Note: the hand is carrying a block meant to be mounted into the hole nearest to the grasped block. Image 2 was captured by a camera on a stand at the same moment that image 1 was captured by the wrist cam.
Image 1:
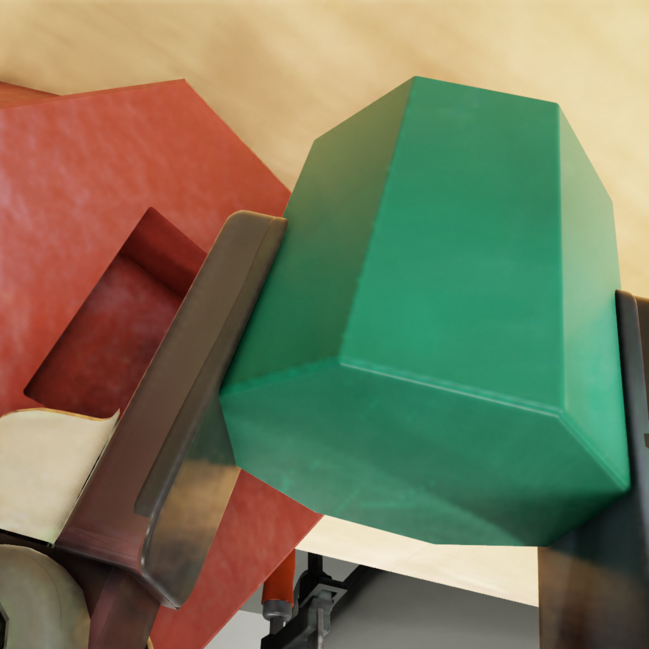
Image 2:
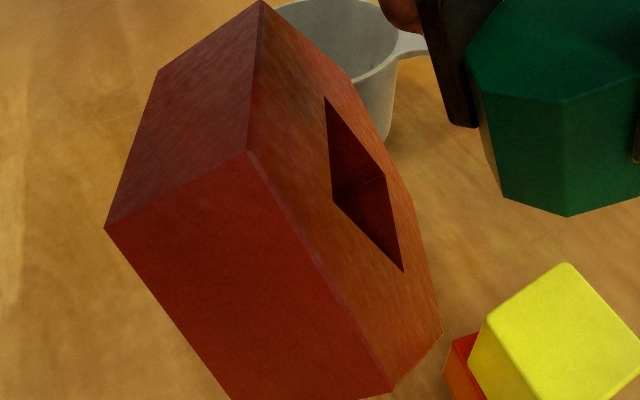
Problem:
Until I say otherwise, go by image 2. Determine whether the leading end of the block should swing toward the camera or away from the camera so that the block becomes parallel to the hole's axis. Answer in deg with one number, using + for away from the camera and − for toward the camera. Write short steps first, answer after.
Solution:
Leading end at (483, 129)
30 mm back along its center line: (620, 80)
If it were straight, that would be at (621, 68)
The difference has a component of 4.5 px away from the camera
At about 1.45 px/mm, that's 4.5 / 1.45 = 3.1 mm
Its tail end leans asin(3.1 / 30) = 6° that way, so its leading end points toward the camera
So: 6

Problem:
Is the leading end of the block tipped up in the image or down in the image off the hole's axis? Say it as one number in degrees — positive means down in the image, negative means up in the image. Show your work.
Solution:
Leading end at (483, 129)
30 mm back along its center line: (620, 80)
If it were straight, that would be at (621, 68)
The difference has a component of 10.8 px down in the image
At about 4.6 px/mm, that's 10.8 / 4.6 = 2.3 mm
Its tail end leans asin(2.3 / 30) = 4° that way, so its leading end points up in the image
So: -4

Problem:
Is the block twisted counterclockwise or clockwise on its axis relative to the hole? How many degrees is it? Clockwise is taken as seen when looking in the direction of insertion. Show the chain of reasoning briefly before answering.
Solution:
Across its leading end, its midline runs from (472, 105) to (495, 155)
Matched to the hole, that would run from (472, 105) to (495, 155)
So it's rolled about 0°
So: 0 degrees

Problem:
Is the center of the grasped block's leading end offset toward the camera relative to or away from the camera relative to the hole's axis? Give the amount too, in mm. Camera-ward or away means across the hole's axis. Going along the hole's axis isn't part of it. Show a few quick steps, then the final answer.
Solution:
Image 2: leading end at (483, 129), hole at (364, 184)
Image 1: leading end at (311, 356), hole at (183, 352)
Let g be the gap along the axis, d the offset away from image 2's camera, and s the offset downward in image 2
s ≈ -0.7 mm
In image 2 it looks 31.4 mm out along the axis: 0.96 g + 0.28 d = 31.4
In image 1 it looks 3.5 mm across the axis (down is positive): -1.0 d - 0.04 s = 3.5
Solving: g = 33.7 mm, d = -3.5 mm
So: toward, 3.5 mm
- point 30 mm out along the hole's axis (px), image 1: (291, 334)
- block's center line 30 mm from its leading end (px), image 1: (521, 297)
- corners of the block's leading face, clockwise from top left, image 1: (302, 219), (375, 292), (321, 517), (212, 453)
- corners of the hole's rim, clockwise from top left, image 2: (323, 95), (385, 174), (404, 274), (332, 201)
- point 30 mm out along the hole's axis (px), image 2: (469, 138)
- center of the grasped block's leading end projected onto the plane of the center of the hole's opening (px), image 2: (360, 184)
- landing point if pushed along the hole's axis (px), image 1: (183, 372)

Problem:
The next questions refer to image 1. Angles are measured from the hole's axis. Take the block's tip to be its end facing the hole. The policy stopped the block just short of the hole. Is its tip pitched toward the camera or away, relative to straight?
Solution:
Its tip is pitched toward the camera.

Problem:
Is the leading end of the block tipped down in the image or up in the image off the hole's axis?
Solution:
down

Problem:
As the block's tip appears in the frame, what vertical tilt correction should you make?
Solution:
Tip tilted up
